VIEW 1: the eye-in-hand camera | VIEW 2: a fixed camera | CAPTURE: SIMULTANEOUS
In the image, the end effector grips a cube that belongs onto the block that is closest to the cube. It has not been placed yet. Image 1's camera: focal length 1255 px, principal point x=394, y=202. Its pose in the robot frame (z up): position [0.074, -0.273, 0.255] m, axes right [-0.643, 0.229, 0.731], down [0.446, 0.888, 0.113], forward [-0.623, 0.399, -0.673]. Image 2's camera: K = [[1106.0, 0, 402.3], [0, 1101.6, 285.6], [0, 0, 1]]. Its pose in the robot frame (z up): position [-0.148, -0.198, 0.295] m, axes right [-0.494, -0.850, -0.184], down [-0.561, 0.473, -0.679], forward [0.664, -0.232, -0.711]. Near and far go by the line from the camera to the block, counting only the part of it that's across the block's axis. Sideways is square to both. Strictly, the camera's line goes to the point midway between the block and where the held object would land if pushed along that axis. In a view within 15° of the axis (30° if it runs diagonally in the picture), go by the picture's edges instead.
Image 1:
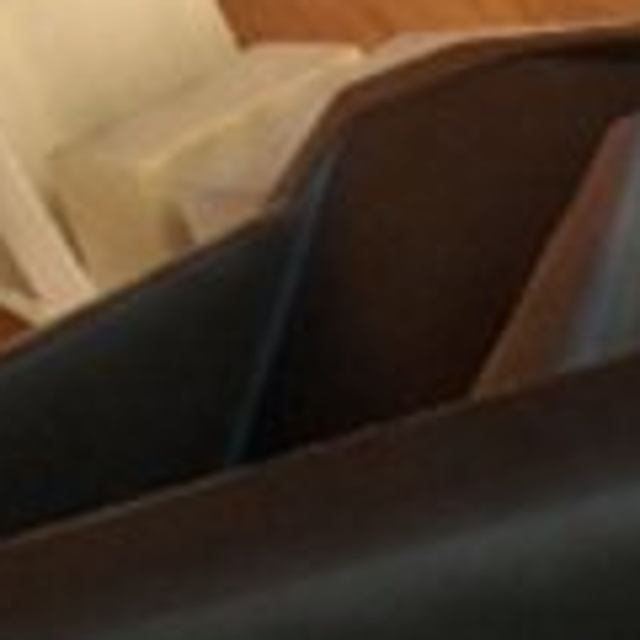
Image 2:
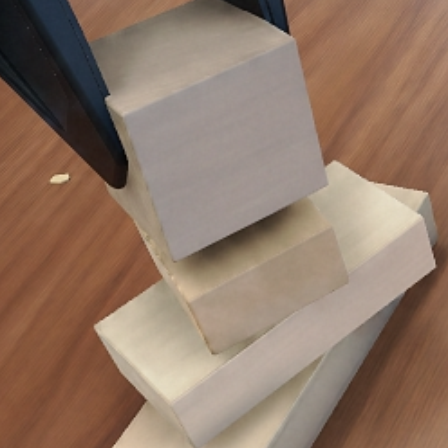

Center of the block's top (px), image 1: x=299, y=237
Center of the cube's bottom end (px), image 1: x=352, y=245
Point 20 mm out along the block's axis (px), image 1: x=457, y=268
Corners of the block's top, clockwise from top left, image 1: x=135, y=168, x=363, y=41, x=427, y=291, x=231, y=444
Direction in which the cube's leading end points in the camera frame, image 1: [-0.64, -0.08, 0.76]
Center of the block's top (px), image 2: x=228, y=218
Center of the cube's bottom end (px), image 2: x=217, y=190
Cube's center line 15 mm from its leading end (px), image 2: x=193, y=117
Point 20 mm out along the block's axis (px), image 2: x=192, y=132
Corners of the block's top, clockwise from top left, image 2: x=128, y=212, x=265, y=144, x=334, y=224, x=186, y=302
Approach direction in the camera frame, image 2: [0.18, 0.68, 0.71]
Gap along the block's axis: 6.9 mm
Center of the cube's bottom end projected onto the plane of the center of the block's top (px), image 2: x=229, y=219
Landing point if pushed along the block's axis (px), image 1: x=302, y=235

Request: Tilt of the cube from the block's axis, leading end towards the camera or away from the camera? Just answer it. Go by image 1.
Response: Away

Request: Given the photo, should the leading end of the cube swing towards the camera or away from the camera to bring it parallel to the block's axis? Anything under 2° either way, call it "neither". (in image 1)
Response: Towards

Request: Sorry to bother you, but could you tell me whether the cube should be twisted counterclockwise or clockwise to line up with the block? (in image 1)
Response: Clockwise

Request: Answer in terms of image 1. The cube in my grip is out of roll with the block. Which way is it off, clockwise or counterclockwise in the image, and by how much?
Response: Counterclockwise, by 5.3°.

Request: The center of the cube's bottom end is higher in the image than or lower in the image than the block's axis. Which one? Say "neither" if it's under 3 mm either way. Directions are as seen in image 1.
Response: neither

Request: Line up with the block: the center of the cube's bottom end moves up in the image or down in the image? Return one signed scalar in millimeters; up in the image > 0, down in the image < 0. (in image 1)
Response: -0.2
